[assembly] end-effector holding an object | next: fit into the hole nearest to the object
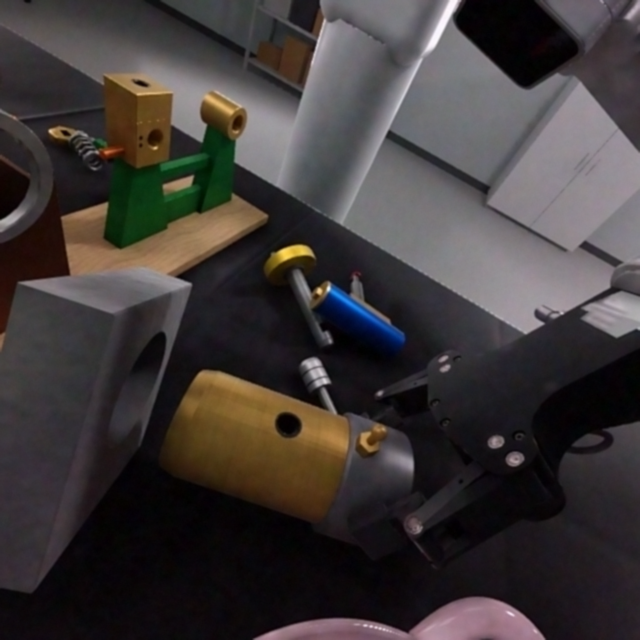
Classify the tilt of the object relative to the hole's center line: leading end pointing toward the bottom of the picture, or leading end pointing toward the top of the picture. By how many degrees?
up, 3 degrees

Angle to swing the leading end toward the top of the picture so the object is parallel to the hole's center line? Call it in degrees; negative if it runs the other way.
-3

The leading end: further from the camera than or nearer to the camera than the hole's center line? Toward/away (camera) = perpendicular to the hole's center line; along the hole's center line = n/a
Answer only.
further

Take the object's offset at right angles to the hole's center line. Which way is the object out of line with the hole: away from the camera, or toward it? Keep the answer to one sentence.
It is out of line away from the camera.

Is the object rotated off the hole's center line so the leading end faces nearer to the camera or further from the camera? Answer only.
further

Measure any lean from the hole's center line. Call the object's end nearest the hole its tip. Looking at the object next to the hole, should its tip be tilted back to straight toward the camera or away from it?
Its tip should be tilted back toward the camera.

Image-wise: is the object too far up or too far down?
Too far down

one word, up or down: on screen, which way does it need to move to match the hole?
up
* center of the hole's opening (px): (140, 387)
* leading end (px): (183, 415)
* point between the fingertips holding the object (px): (359, 477)
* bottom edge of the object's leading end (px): (160, 466)
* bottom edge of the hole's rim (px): (113, 448)
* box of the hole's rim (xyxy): [107, 331, 166, 447]
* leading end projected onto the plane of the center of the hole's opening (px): (138, 402)
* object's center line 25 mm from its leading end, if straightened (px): (234, 430)
